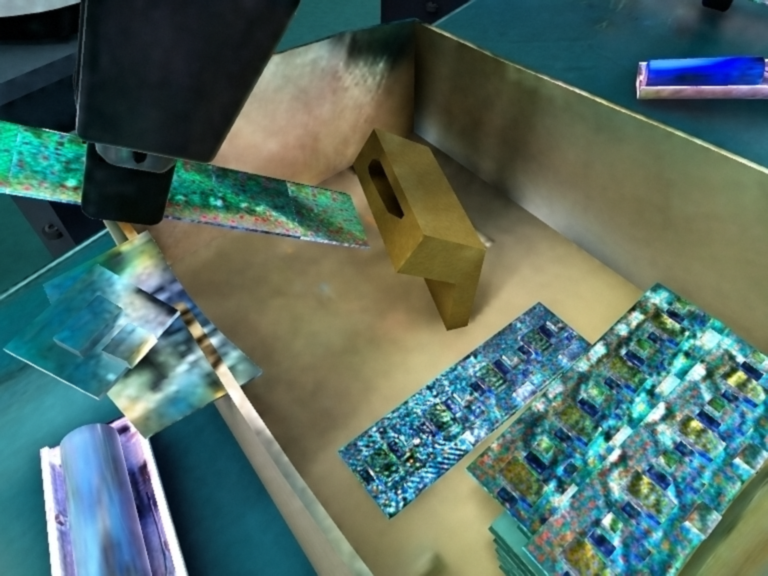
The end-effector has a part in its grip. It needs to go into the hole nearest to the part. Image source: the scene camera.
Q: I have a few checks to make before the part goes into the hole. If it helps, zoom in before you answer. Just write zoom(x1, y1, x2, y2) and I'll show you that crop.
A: zoom(0, 0, 460, 460)
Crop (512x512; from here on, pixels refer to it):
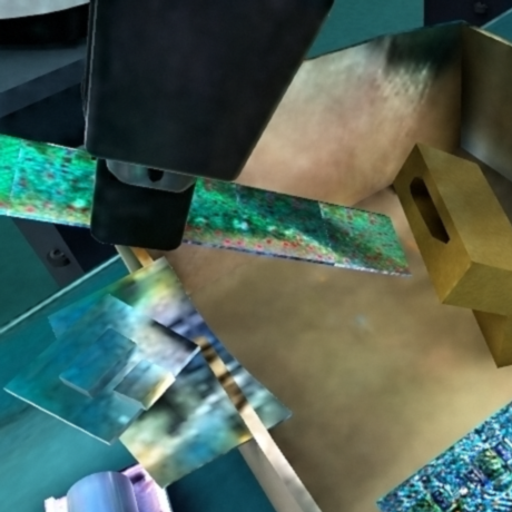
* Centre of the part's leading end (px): [397, 245]
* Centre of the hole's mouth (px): [427, 211]
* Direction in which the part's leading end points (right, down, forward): [0.84, 0.09, 0.53]
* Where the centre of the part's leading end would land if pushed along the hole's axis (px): [404, 247]
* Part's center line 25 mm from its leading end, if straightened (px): [334, 230]

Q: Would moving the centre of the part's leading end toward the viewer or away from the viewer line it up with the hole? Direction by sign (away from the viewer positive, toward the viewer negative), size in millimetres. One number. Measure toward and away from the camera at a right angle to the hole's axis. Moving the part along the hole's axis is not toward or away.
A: -9.5

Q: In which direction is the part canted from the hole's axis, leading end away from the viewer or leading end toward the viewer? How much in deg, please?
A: Toward, 1°

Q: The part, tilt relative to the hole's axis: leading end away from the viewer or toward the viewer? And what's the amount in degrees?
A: Toward, 1°

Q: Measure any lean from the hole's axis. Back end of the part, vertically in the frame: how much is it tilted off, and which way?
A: 3°, down

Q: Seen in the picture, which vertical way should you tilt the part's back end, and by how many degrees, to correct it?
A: Up, 3°
